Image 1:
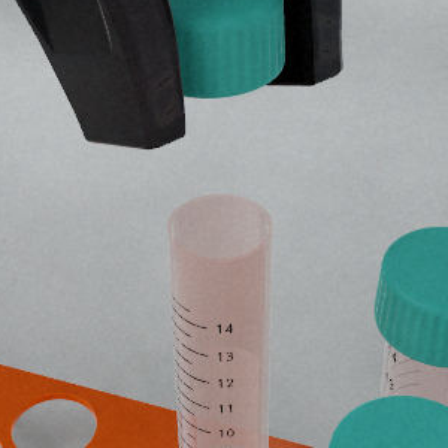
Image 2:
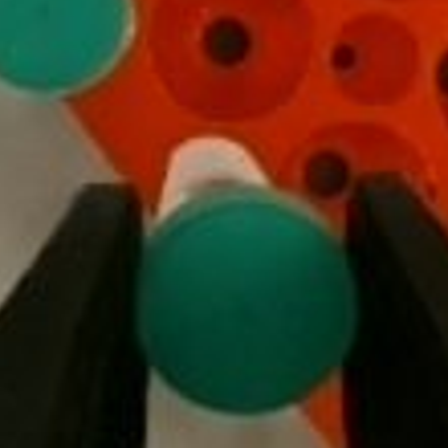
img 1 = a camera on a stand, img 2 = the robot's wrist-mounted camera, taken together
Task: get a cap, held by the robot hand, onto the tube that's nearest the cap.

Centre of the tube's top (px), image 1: (219, 226)
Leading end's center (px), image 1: (208, 59)
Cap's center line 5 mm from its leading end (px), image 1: (208, 28)
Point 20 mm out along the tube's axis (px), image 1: (219, 119)
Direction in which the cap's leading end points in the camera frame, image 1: [0.01, 0.83, 0.56]
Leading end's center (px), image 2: (243, 289)
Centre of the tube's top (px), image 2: (222, 239)
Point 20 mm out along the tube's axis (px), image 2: (224, 268)
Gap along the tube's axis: 30.6 mm
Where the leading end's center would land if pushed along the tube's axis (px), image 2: (236, 239)
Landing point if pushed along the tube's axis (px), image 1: (210, 229)
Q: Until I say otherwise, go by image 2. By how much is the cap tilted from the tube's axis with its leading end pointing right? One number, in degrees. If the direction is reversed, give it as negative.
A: 0.2
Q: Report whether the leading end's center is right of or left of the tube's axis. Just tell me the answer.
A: Right
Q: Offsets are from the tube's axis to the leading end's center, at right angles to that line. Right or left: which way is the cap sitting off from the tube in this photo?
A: right
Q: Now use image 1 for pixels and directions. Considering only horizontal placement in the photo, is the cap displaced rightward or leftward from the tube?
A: It's displaced leftward.
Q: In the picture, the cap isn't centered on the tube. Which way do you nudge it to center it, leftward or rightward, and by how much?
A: Rightward, 1.5 mm
